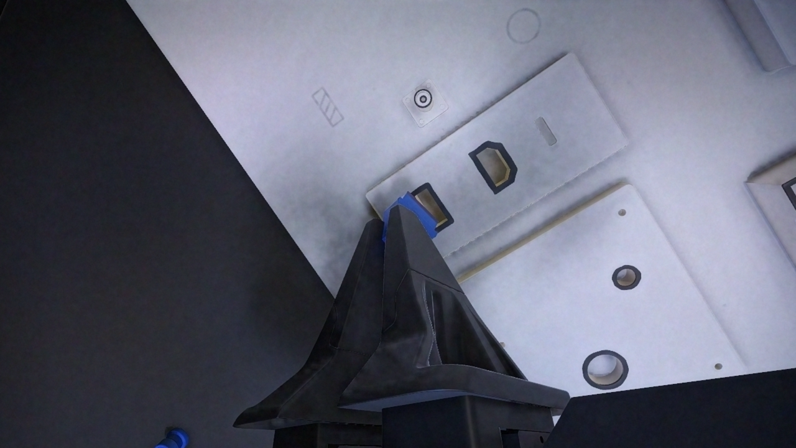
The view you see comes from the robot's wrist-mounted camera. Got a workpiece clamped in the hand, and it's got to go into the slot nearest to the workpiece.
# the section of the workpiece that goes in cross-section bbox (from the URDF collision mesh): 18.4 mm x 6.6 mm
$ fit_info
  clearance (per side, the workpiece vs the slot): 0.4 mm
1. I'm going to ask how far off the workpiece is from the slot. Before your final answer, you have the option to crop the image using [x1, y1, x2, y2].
[360, 170, 460, 270]
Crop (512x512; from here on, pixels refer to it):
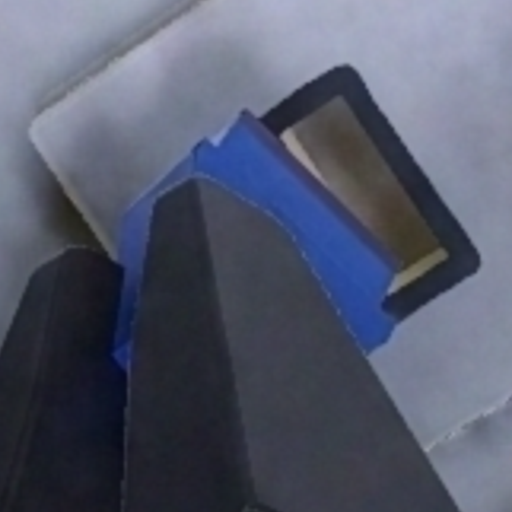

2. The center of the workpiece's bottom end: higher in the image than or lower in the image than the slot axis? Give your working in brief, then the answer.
Leading end at (299, 207), slot at (364, 196)
Gap along the axis ≈ 28.3 mm
Pushed straight in, it lands at (322, 169)
Its miss has a component of 26.0 px up in the image
Scale that way ≈ 10.12 px/mm
Offset = 26.0 / 10.12 = 2.6 mm
Answer: Higher

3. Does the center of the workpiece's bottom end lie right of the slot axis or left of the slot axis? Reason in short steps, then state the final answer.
Leading end at (299, 207), slot at (364, 196)
Gap along the axis ≈ 28.3 mm
Pushed straight in, it lands at (322, 169)
Its miss has a component of 42.0 px left
Scale that way ≈ 10.2 px/mm
Offset = 42.0 / 10.2 = 4.1 mm
Answer: Left

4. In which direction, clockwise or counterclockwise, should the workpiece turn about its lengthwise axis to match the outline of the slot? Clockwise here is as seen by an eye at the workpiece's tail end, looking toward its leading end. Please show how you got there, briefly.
Across its leading end, its midline runs from (221, 130) to (376, 283)
Matched to the slot, that would run from (233, 120) to (363, 292)
So it's rolled about 10° counterclockwise
Answer: Clockwise

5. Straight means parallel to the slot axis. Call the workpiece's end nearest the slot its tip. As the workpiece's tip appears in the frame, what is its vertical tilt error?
Tip tilted up

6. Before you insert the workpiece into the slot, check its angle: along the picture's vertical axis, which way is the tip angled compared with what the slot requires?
Up

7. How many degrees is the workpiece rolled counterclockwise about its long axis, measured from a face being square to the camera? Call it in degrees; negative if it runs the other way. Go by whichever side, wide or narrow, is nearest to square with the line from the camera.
-14

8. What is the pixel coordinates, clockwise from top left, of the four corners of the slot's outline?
(277, 135), (341, 92), (450, 257), (386, 298)

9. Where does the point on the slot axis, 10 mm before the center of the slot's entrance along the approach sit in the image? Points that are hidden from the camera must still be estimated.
(359, 210)

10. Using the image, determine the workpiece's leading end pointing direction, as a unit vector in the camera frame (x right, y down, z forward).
[0.35, -0.50, 0.79]

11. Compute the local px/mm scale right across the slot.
10.2
